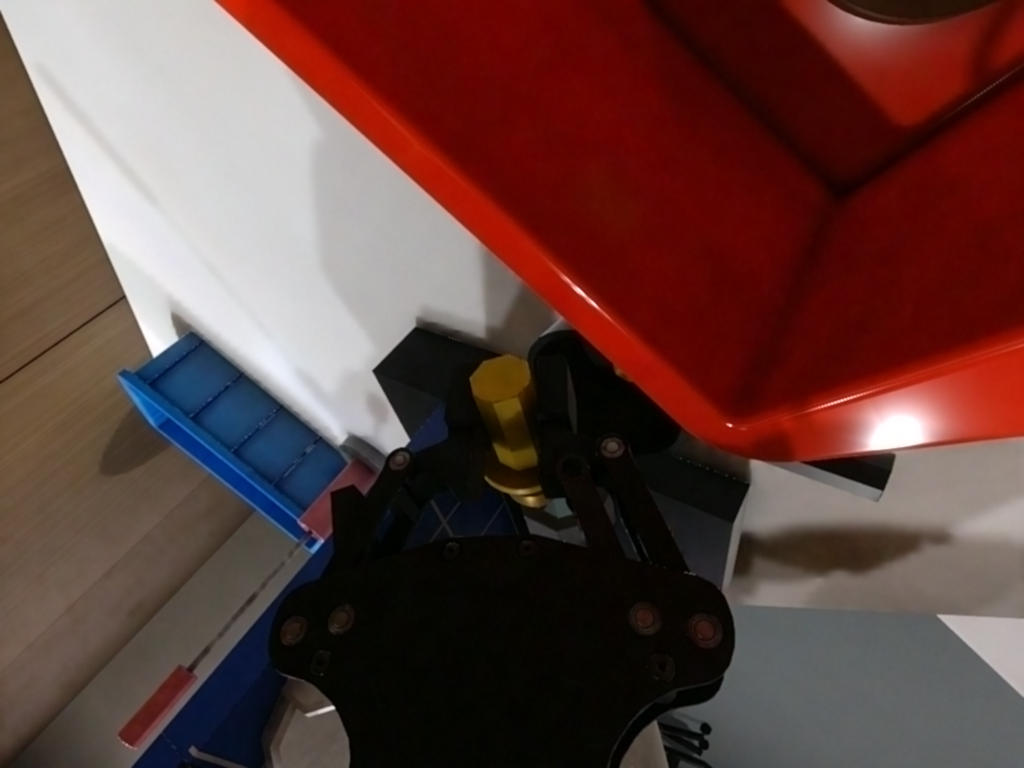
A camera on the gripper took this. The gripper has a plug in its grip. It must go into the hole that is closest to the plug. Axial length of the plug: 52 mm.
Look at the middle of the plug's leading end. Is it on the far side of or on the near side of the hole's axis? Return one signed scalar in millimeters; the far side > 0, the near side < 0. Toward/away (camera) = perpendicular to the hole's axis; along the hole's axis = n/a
-1.3
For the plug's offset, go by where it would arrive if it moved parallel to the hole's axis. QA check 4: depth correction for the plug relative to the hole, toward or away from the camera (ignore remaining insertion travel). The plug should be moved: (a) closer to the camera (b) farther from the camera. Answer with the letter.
b
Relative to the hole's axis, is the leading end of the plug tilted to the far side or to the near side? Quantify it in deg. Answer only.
1° to the far side
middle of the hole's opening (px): [562, 487]
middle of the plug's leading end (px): [537, 486]
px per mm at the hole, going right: 3.1
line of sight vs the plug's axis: 33°
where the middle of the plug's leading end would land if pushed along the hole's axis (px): [540, 497]
